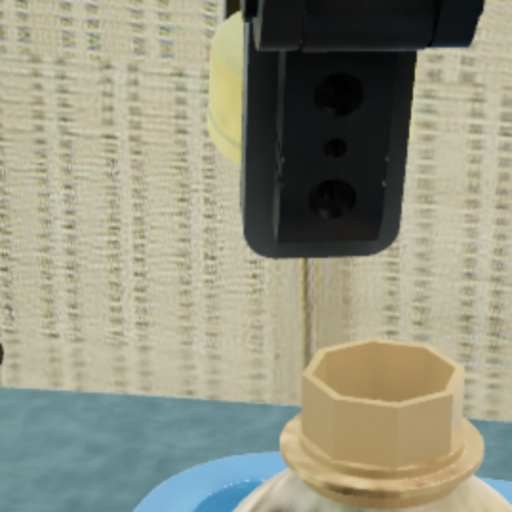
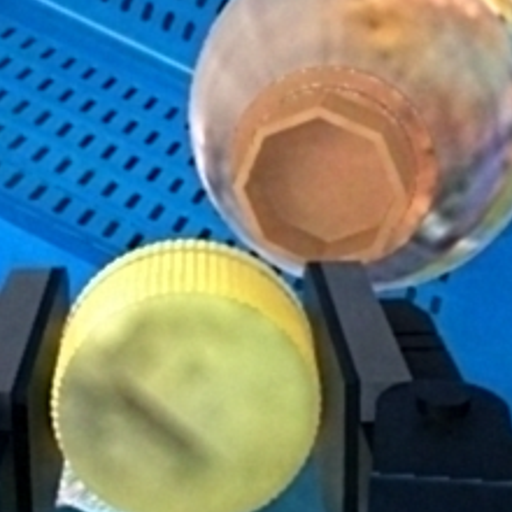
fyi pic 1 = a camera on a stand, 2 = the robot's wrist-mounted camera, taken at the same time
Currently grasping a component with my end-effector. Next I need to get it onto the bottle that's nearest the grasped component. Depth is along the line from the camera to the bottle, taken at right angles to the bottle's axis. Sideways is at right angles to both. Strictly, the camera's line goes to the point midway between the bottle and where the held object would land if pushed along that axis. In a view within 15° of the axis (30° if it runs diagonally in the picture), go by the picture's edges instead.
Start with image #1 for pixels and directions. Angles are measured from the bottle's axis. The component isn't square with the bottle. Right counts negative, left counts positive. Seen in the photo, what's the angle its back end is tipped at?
-2°
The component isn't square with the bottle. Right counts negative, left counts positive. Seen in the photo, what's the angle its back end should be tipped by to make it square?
2°
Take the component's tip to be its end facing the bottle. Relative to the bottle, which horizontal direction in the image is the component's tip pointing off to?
Left
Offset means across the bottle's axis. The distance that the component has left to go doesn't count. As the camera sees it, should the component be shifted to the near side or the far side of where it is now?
the near side
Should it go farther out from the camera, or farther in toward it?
Farther in toward the camera, 8.3 mm.
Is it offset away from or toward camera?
Away
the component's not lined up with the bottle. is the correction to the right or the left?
to the right
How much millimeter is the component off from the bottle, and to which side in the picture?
11.9 mm to the left
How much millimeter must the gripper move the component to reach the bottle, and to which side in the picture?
11.9 mm to the right
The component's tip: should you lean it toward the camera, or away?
toward
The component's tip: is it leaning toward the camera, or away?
away
